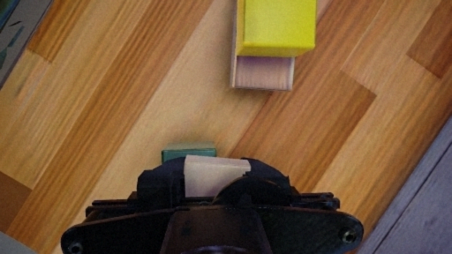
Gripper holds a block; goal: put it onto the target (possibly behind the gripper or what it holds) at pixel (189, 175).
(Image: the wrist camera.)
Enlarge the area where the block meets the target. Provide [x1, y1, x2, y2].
[110, 74, 290, 254]
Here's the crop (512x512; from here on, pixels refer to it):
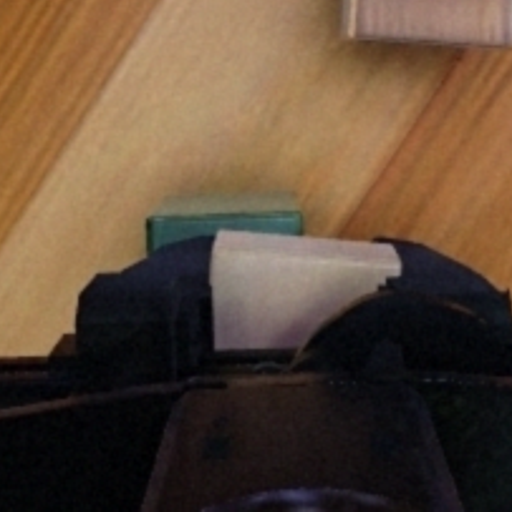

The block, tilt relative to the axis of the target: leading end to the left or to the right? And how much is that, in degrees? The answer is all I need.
Right, 1°

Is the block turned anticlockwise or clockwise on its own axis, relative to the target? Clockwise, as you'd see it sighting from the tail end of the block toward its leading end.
Clockwise

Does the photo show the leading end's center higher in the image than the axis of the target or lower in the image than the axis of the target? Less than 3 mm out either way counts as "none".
none

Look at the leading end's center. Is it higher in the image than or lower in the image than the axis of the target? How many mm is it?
Lower, 0.5 mm

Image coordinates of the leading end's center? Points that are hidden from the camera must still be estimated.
(297, 319)

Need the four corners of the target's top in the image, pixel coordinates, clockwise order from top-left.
(143, 217), (303, 211), (307, 360), (151, 367)

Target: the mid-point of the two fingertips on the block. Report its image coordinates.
(296, 298)

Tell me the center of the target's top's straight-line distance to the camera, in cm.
17.7 cm

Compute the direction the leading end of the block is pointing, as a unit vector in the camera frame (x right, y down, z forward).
[-0.05, -0.08, 1.00]

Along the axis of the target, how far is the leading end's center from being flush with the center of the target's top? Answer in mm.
Unclear from nearly end-on: roughly 11 to 29 mm. A look from the side would settle it.

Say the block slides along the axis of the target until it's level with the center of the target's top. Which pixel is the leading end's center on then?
(295, 291)

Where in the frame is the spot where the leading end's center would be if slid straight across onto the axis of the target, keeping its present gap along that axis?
(220, 317)
